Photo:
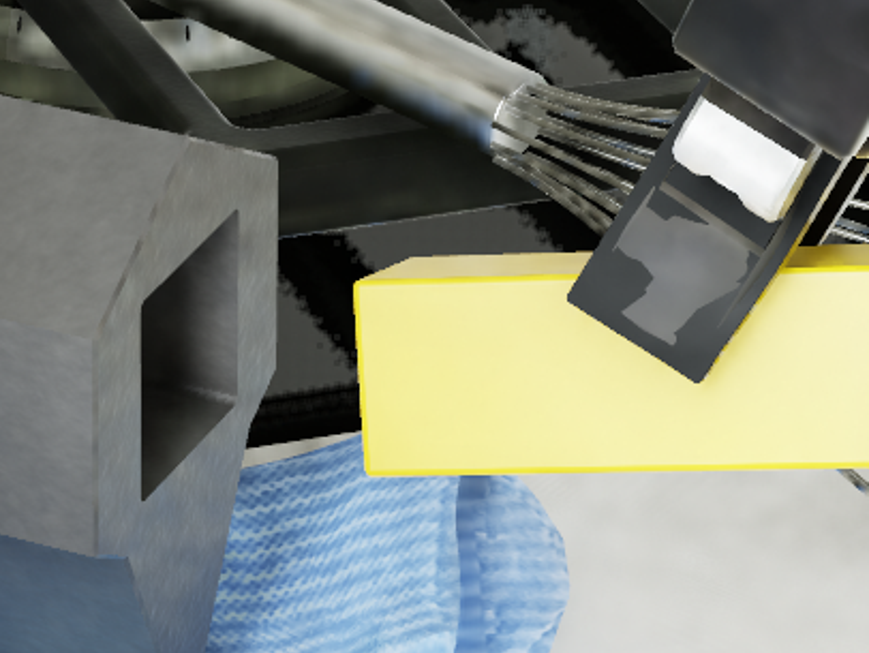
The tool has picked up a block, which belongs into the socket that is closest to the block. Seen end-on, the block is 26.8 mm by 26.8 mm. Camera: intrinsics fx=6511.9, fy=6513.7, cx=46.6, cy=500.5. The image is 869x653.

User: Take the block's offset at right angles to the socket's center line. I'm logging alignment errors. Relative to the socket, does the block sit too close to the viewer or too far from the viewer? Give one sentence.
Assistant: It sits too close to the viewer.
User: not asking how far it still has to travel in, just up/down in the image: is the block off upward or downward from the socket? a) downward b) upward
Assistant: b
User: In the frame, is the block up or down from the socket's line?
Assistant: It's up from the line in the frame.
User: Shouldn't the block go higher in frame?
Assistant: No
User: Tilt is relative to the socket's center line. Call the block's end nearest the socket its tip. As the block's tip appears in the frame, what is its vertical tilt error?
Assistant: Tip tilted down
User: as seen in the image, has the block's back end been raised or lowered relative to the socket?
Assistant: it's been raised.
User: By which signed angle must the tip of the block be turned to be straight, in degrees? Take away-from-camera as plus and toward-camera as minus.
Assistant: +2°
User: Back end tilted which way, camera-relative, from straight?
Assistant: Away from the camera.
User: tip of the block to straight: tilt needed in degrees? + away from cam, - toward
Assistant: +2°
